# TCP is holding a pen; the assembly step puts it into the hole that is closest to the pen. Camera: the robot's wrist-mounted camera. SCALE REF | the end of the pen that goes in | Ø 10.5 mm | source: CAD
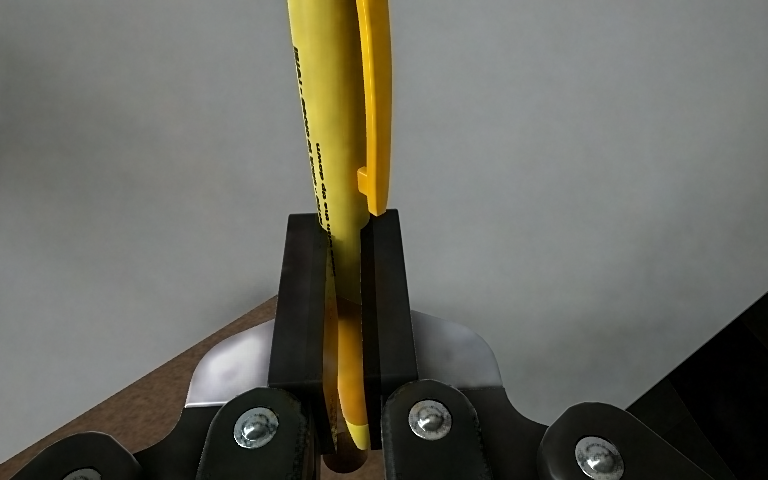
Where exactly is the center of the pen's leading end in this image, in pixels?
(363, 443)
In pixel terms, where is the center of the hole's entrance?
(345, 451)
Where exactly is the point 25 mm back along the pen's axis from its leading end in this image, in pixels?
(358, 387)
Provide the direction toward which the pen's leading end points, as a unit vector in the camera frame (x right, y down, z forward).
[0.02, 0.80, 0.60]
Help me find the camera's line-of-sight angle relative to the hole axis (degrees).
34
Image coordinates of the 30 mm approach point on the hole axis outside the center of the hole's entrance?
(334, 378)
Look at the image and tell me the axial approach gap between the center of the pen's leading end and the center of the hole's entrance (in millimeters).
2.8
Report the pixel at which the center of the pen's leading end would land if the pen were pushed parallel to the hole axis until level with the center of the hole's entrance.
(364, 449)
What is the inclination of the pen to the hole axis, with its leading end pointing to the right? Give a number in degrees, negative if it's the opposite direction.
-1
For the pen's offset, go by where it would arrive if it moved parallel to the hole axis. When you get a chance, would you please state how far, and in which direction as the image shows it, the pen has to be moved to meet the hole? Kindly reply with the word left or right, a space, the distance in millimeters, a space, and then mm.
left 5.2 mm
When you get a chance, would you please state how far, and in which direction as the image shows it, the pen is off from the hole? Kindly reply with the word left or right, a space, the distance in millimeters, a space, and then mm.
right 5.2 mm
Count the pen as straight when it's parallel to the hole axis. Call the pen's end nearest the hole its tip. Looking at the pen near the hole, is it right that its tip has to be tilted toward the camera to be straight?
Yes
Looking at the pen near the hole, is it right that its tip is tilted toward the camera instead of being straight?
No
